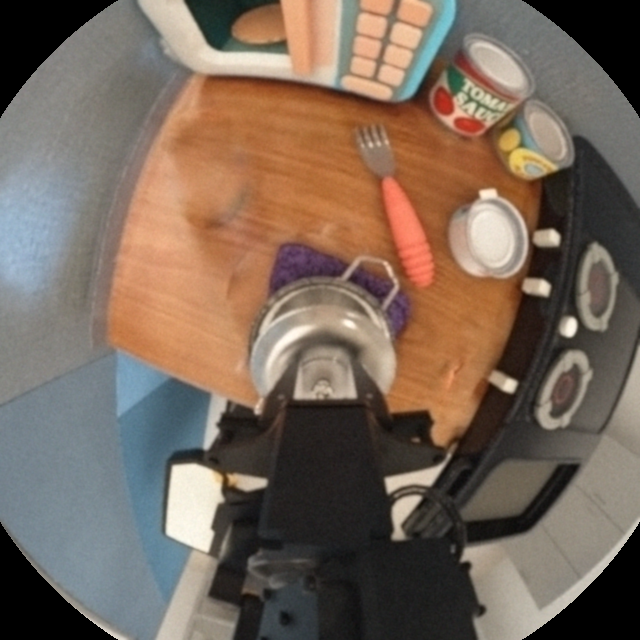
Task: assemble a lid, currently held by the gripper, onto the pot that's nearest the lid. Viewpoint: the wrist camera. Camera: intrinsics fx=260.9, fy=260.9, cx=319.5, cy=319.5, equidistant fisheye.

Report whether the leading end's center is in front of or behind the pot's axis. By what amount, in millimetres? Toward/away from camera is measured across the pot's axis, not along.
9.5 mm behind
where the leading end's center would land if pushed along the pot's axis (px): (322, 367)
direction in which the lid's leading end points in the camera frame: [0.01, -0.40, 0.91]
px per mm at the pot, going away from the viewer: 1.4
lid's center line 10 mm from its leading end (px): (322, 382)
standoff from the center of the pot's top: 11.4 mm
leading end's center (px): (322, 373)
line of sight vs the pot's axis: 17°
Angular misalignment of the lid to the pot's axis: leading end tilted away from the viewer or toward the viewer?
toward
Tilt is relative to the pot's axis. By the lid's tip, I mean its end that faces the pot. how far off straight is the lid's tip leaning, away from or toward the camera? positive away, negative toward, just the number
-14°
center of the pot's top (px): (321, 354)
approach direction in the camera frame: [0.01, -0.17, 0.99]
